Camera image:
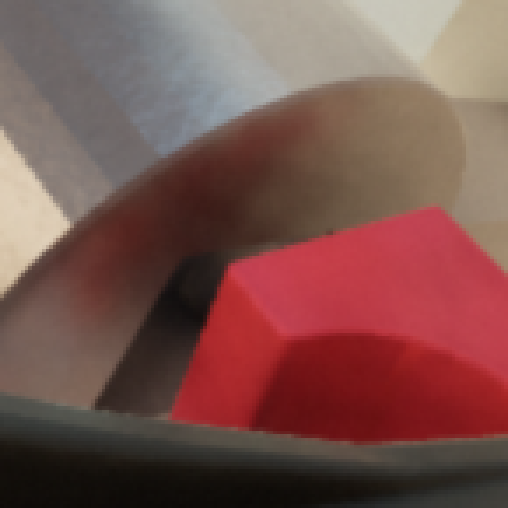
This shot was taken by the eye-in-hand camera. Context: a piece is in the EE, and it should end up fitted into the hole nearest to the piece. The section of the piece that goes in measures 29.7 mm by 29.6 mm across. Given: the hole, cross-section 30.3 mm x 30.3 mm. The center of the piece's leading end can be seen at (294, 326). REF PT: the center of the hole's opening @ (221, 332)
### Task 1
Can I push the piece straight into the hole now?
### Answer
No. Tilt the piece's tail end 4° away from the camera, pivoting on its leading end. Roll it 11° clockwise, as seen from its tail end. Shift the piece 7 mm left and 9 mm away from the camera. Then push it straight in.

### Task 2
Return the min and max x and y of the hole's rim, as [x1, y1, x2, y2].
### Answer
[71, 227, 364, 441]

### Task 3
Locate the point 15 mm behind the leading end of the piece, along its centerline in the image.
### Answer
(378, 428)

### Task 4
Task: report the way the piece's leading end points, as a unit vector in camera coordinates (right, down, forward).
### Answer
[-0.58, -0.68, 0.45]

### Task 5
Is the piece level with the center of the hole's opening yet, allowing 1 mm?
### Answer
No

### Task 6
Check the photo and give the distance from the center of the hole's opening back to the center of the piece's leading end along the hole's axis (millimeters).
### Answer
9 mm

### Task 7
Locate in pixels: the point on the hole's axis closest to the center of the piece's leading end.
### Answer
(264, 387)

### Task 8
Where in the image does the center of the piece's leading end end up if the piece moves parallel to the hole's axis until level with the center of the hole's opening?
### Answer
(248, 269)
